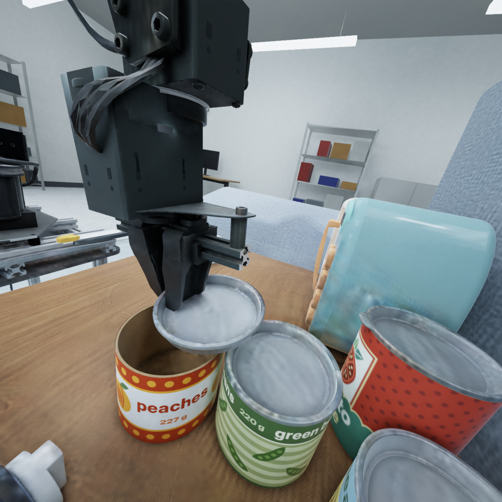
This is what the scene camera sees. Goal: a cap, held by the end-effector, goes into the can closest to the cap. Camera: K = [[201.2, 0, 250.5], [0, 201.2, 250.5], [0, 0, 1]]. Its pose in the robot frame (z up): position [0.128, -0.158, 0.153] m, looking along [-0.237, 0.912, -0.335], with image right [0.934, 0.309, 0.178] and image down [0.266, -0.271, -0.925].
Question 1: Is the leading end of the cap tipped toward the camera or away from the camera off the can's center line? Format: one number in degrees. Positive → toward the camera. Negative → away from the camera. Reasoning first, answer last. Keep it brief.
If it were straight, the cap would be seen about 52° from end-on
It's seen about 48° from end-on
Its upper end leans 52 - 48 = 4° toward the camera, so its leading end points away from the camera
Answer: -4
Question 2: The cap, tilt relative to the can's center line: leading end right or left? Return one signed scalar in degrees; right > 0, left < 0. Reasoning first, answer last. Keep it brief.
Leading end at (211, 313)
10 mm back along its center line: (212, 300)
If it were straight, that would be at (213, 300)
The difference has a component of 1.6 px left
At about 1.63 px/mm, that's 1.6 / 1.63 = 1.0 mm
Its upper end leans asin(1.0 / 10) = 6° that way, so its leading end points right
Answer: 6
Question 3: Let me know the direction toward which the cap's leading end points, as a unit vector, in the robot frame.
[0.06, 0.10, -0.99]
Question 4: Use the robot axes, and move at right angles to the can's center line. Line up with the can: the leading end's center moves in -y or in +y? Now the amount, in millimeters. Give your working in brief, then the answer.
Move right ≈ -21.0 mm, along [0.87, 0.49, 0.00]
Move away from the camera ≈ 1.3 mm, along [-0.49, 0.87, 0.00]
y: -21.0 × 0.49 + 1.3 × 0.87 = -9.2 mm
Answer: 9.2 mm -y
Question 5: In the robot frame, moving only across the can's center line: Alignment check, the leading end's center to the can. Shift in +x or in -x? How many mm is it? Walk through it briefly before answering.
Move right ≈ -21.0 mm, along [0.87, 0.49, 0.00]
Move away from the camera ≈ 1.3 mm, along [-0.49, 0.87, 0.00]
x: -21.0 × 0.87 + 1.3 × -0.49 = -18.9 mm
Answer: 18.9 mm -x
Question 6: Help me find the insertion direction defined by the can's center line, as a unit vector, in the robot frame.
[0.00, 0.00, -1.00]
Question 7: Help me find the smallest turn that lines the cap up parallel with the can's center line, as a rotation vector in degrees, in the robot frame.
[-6, 3, 0]
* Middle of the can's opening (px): (176, 330)
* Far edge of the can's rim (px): (182, 301)
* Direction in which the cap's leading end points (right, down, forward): [-0.10, 0.91, 0.41]
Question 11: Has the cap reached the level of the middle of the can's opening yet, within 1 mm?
No
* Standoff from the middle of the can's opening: 14.9 mm
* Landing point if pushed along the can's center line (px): (209, 331)
